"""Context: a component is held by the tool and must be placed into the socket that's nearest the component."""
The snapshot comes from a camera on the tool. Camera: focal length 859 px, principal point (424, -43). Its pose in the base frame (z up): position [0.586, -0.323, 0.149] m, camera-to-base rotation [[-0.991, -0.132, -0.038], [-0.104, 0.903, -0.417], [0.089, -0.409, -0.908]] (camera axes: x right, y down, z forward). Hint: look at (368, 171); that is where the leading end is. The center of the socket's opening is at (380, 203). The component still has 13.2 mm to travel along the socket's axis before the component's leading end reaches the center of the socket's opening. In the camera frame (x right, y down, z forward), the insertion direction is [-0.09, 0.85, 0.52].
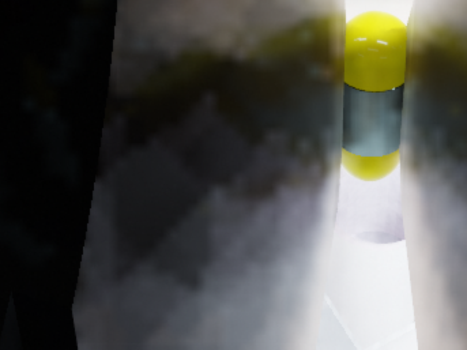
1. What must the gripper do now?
Move the component 2 mm right and 7 mm farther from the camera. Then slide it straight in.
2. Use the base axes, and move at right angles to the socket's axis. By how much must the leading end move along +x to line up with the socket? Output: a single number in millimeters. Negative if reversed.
-2
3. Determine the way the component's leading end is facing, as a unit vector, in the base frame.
[-0.06, 0.56, -0.83]
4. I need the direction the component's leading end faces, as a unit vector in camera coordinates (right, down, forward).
[-0.07, 0.85, 0.52]
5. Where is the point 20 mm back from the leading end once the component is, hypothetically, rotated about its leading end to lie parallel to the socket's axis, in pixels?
(380, 32)
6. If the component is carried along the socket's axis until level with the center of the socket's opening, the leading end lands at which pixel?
(362, 247)
